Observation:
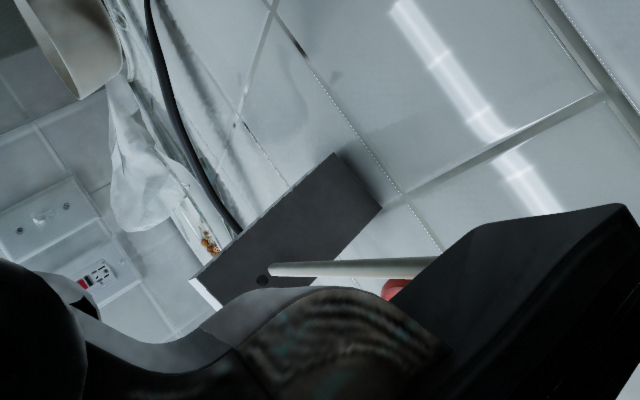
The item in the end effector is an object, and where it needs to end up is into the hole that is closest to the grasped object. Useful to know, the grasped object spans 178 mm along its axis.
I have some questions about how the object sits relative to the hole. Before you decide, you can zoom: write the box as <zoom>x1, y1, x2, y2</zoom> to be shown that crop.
<zoom>220, 230, 320, 330</zoom>
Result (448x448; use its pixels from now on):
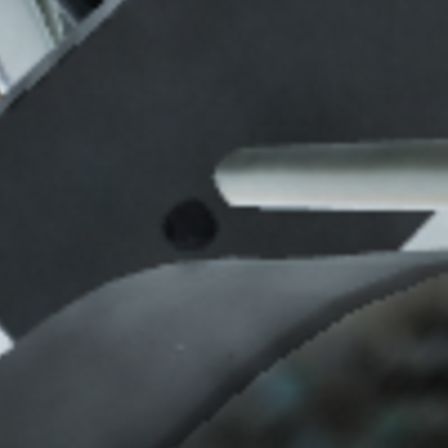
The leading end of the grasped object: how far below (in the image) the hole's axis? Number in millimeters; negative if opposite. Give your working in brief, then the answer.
Leading end at x=242, y=176, hole at x=190, y=226
Gap along the axis ≈ 32.4 mm
Pushed straight in, it lands at x=158, y=194
Its miss has a component of 31.9 px up in the image
Scale that way ≈ 10.33 px/mm
Offset = 31.9 / 10.33 = 3.1 mm
Answer: -3.1
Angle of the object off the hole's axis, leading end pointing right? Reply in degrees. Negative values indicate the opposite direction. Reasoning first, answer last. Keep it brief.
Leading end at x=242, y=176
30 mm back along its center line: x=357, y=175
If it were straight, that would be at x=351, y=154
The difference has a component of 6.9 px right
At about 13.69 px/mm, that's 6.9 / 13.69 = 0.5 mm
Its rear end leans asin(0.5 / 30) = 1° that way, so its leading end points left
Answer: -1
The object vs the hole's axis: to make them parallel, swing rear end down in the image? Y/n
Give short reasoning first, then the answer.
Leading end at x=242, y=176
30 mm back along its center line: x=357, y=175
If it were straight, that would be at x=351, y=154
The difference has a component of 21.5 px down in the image
At about 14.48 px/mm, that's 21.5 / 14.48 = 1.5 mm
Its rear end leans asin(1.5 / 30) = 3° that way, so its leading end points up in the image
Answer: no
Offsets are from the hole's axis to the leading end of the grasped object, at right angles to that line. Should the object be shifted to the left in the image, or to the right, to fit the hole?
It should be shifted to the right.
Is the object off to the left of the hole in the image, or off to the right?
It's off to the left.
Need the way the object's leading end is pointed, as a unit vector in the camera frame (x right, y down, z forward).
[-0.36, 0.14, 0.92]
